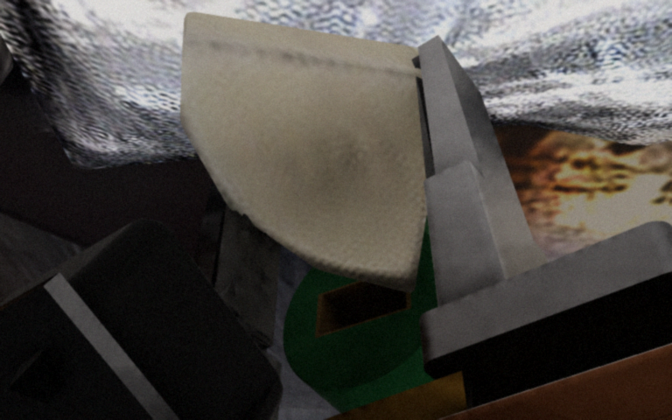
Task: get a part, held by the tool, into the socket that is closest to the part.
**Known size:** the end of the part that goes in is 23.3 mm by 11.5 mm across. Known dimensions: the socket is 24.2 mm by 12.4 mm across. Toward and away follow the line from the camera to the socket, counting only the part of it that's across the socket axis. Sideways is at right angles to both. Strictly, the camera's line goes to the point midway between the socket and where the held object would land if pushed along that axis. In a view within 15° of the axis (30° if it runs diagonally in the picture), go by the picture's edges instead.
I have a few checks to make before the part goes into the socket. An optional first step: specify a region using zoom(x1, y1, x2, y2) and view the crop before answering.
zoom(180, 0, 590, 410)
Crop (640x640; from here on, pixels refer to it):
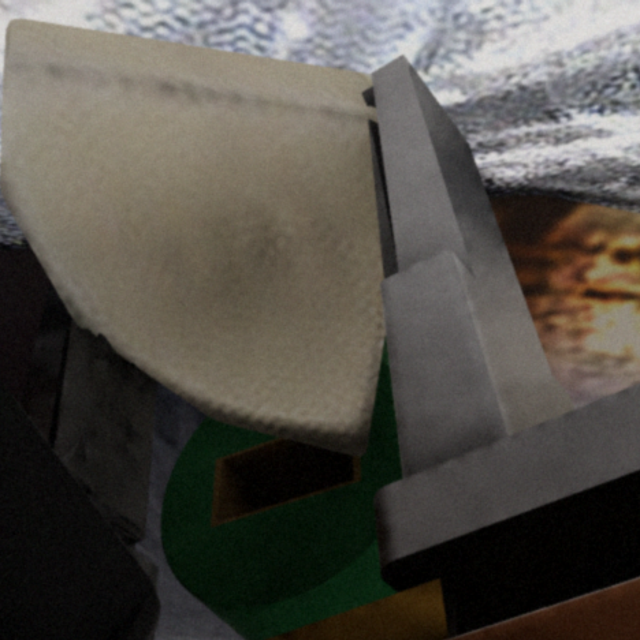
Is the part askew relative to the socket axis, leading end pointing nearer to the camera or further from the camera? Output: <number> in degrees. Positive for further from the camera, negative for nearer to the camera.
0.4
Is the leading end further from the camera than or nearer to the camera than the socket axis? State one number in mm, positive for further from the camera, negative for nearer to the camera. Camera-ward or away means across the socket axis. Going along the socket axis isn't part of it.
-8
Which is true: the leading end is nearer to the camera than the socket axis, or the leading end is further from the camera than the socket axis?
Nearer
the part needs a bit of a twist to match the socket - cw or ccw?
cw
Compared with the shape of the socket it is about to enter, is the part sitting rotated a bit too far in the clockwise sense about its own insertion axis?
No
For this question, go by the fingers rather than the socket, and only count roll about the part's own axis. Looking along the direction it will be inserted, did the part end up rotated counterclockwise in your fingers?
Yes
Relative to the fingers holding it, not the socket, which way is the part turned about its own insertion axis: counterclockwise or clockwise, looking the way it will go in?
Counterclockwise
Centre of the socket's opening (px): [284, 469]
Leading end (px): [354, 428]
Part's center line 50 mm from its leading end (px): [167, 203]
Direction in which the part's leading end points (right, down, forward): [0.52, 0.61, 0.60]
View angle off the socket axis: 46.7 degrees
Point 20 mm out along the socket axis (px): [215, 396]
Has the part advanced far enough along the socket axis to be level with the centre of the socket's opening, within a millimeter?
No
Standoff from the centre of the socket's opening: 4 mm
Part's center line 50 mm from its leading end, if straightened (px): [166, 201]
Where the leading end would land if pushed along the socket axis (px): [366, 442]
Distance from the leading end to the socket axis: 14 mm
